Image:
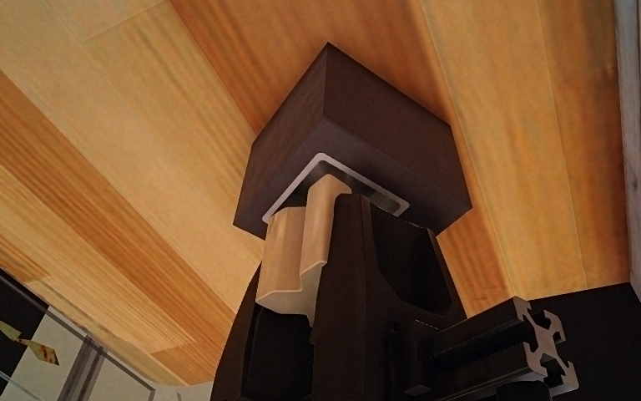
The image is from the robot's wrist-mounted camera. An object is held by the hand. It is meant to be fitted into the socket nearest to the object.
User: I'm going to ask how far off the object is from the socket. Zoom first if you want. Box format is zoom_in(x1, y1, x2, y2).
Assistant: zoom_in(210, 60, 480, 330)
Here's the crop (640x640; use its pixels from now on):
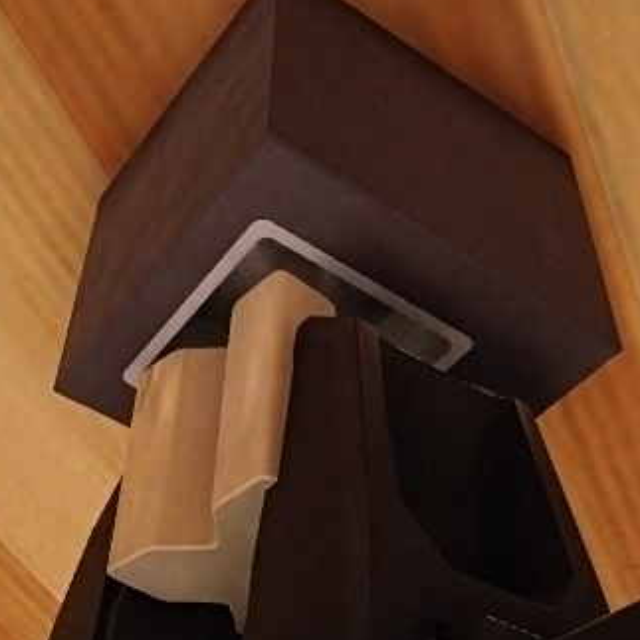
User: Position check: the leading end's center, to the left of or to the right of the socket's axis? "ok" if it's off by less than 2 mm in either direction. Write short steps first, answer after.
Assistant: Leading end at [290, 376], socket at [293, 361]
Gap along the axis ≈ 2.8 mm
Pushed straight in, it lands at [291, 359]
Its miss has a component of 2.1 px to the left
Scale that way ≈ 8.98 px/mm
Offset = 2.1 / 8.98 = 0.2 mm
Answer: ok
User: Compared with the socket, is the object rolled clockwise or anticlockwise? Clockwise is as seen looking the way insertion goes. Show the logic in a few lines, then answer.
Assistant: Across its leading end, its midline runs from [202, 323] to [370, 425]
Matched to the socket, that would run from [194, 330] to [379, 419]
So it's rolled about 6° clockwise
Answer: clockwise
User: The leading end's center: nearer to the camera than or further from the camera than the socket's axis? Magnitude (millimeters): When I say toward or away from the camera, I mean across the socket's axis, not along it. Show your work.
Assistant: Leading end at [290, 376], socket at [293, 361]
Gap along the axis ≈ 2.8 mm
Pushed straight in, it lands at [291, 359]
Its miss has a component of 2.6 px nearer to the camera
Scale that way ≈ 6.5 px/mm
Offset = 2.6 / 6.5 = 0.4 mm
Answer: 0.4 mm nearer
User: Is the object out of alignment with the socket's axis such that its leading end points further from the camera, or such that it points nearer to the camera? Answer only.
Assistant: nearer
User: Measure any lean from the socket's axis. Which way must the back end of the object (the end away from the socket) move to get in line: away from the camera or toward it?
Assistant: Toward it
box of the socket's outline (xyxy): [135, 233, 457, 468]
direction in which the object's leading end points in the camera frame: [0.06, -0.75, 0.66]
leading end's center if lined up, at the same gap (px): [292, 379]
